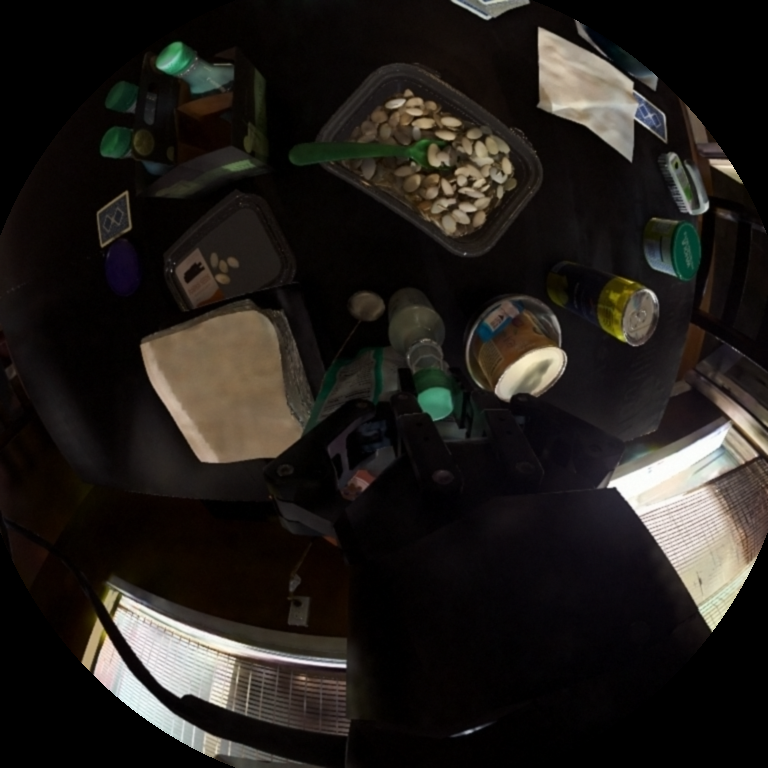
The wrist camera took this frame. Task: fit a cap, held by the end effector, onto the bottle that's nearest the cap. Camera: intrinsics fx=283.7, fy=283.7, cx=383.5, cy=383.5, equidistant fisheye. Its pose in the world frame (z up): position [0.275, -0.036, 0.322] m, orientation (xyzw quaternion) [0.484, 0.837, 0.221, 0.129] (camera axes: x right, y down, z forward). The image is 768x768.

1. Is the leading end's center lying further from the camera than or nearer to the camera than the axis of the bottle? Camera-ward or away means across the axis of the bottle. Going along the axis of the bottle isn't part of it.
further

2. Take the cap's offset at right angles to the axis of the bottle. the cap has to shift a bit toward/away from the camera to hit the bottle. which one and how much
toward, 2.8 mm

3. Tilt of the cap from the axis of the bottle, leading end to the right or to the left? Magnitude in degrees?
0°

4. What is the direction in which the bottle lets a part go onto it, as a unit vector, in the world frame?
[0.00, 0.00, -1.00]

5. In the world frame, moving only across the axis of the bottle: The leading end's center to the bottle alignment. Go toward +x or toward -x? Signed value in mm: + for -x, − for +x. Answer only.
3.5

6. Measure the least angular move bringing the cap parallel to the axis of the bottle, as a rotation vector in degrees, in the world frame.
[4, -3, 0]

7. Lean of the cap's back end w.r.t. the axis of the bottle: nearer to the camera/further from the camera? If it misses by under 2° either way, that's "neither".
further

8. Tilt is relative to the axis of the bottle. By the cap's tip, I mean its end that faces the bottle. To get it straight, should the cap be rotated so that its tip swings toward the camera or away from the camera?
Away from the camera

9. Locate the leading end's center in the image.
(428, 384)

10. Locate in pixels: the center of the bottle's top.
(428, 368)

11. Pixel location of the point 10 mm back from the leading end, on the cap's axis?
(431, 394)

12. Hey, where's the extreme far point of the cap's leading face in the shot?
(433, 400)

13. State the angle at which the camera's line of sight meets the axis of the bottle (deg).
28

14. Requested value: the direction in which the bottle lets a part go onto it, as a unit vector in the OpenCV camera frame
[0.00, -0.50, 0.87]

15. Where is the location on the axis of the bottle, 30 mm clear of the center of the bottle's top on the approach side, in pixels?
(435, 393)

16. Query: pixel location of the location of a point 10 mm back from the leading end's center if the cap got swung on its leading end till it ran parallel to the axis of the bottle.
(431, 393)

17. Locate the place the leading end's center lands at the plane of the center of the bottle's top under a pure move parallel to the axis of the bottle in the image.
(425, 373)
